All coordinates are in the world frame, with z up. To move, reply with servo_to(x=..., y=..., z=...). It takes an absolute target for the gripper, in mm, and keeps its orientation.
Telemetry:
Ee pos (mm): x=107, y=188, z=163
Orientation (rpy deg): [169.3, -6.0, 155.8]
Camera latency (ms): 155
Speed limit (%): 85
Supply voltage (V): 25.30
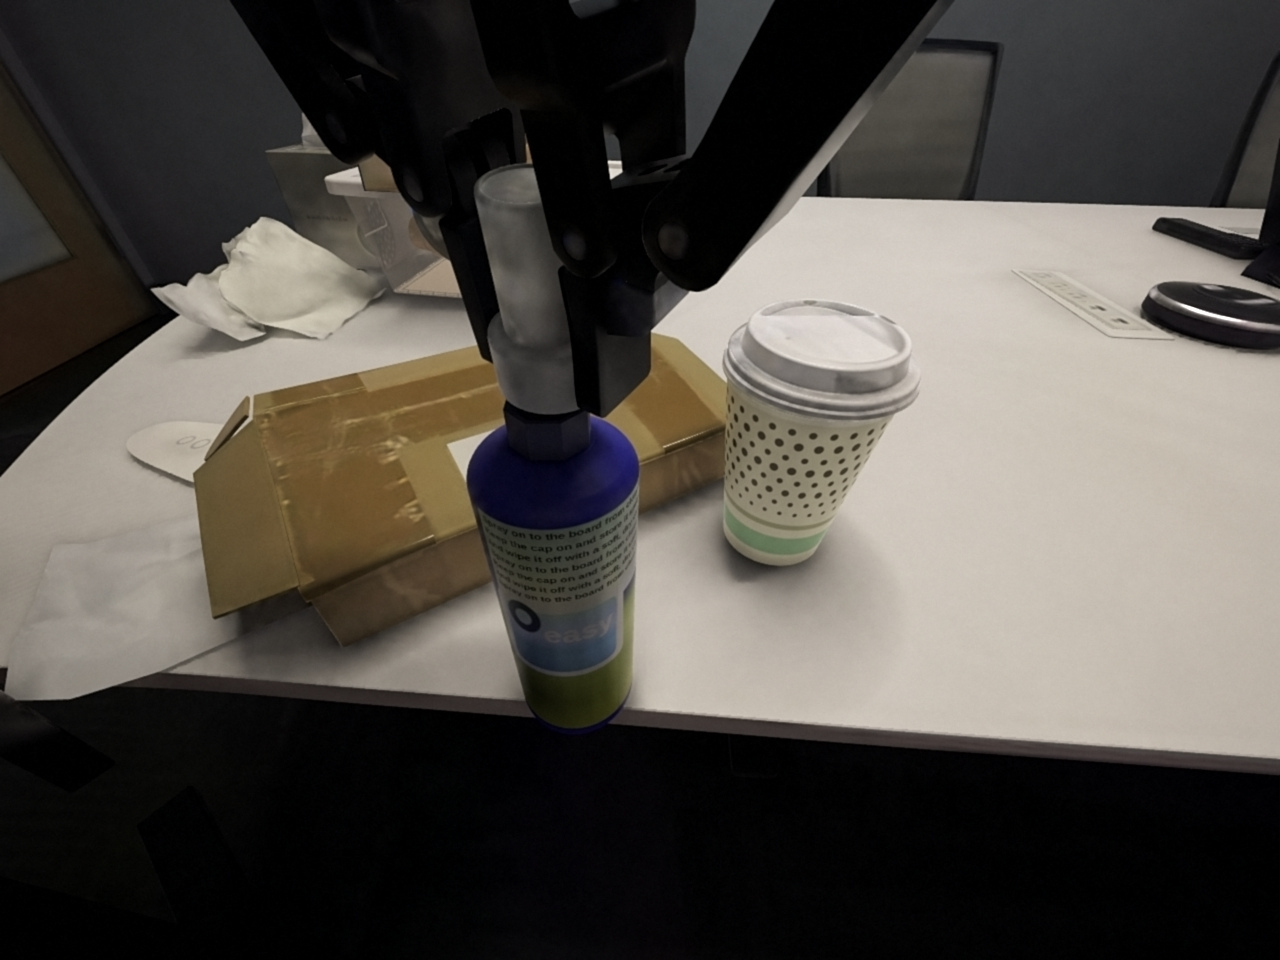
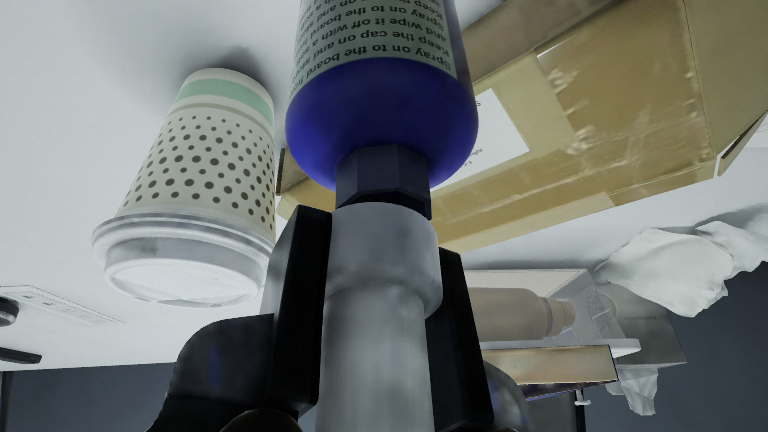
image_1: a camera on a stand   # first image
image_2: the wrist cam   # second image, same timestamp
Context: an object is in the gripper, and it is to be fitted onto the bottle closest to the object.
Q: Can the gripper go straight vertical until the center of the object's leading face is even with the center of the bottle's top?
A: servo_to(x=107, y=188, z=155)
